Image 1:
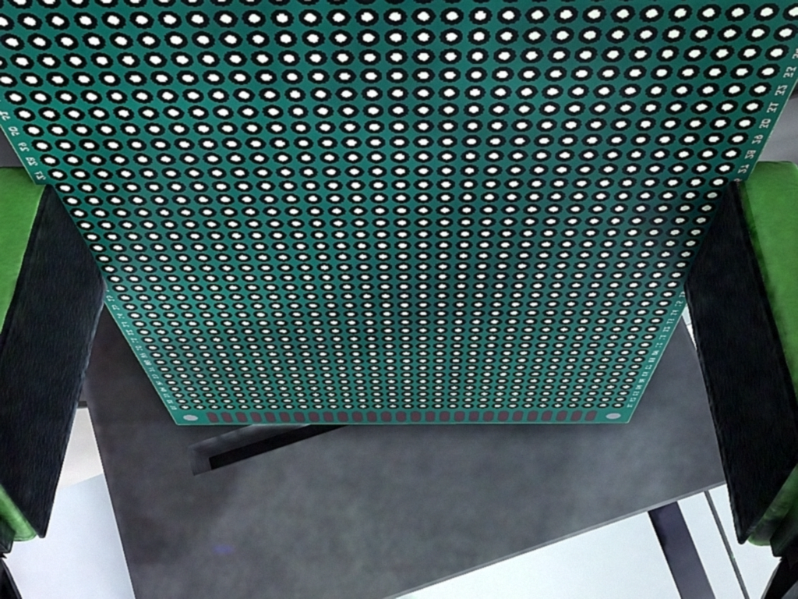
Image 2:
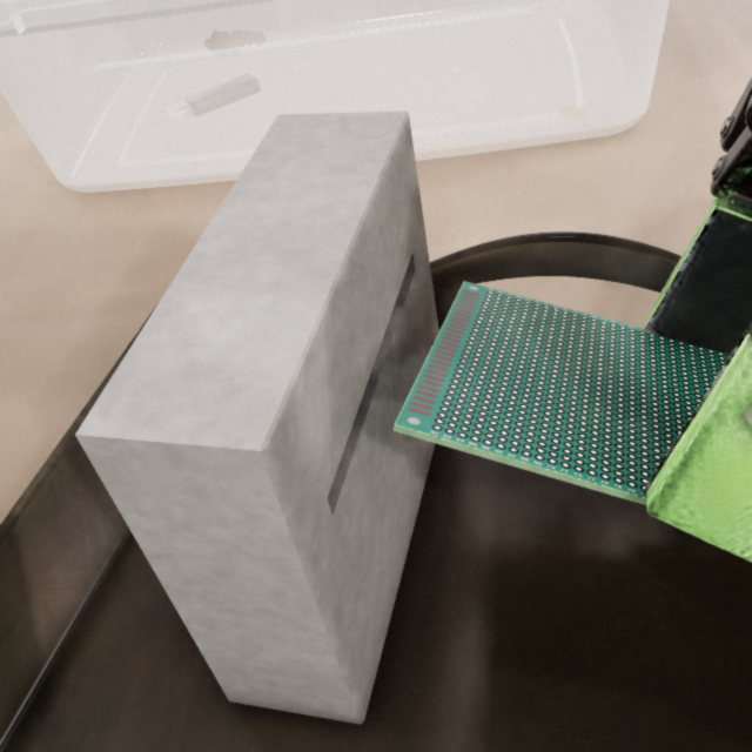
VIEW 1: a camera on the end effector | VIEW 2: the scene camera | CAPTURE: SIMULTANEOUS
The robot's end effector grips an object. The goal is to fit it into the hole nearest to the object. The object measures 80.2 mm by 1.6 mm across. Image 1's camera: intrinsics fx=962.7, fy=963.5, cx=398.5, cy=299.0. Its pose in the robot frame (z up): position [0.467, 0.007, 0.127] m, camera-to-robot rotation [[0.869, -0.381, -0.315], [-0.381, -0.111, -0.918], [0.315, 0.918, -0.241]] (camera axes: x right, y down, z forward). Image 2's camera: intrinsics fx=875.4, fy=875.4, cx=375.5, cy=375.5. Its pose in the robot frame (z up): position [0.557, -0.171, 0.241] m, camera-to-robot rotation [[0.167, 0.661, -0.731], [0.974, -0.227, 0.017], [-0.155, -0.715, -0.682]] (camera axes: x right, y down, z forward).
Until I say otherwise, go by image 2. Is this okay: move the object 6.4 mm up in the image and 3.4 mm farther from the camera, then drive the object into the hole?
Not yet. That move goes the wrong way. Swing the object's rear end 13 degrees up in the image and 7 degrees closer to the camera, pivoting on its leading end. Roll it 18 degrees counterclockwise, as seen from its rear end. Shift the object 6.4 mm down in the image and 3.4 mm farther from the camera. Then push it straight in.
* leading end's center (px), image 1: (401, 419)
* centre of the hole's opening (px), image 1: (399, 392)
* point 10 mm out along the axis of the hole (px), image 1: (399, 383)
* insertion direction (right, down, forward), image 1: [0.00, 0.25, 0.97]
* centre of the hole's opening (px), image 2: (377, 367)
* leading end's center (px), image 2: (434, 343)
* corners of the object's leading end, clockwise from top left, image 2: (463, 280), (462, 286), (392, 430), (394, 424)
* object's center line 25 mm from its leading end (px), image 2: (539, 372)
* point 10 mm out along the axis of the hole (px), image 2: (418, 369)
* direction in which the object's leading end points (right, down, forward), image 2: [-0.95, -0.27, 0.14]
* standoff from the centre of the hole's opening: 14.3 mm
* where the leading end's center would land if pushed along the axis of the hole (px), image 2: (375, 340)
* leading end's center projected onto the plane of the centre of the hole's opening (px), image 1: (401, 429)
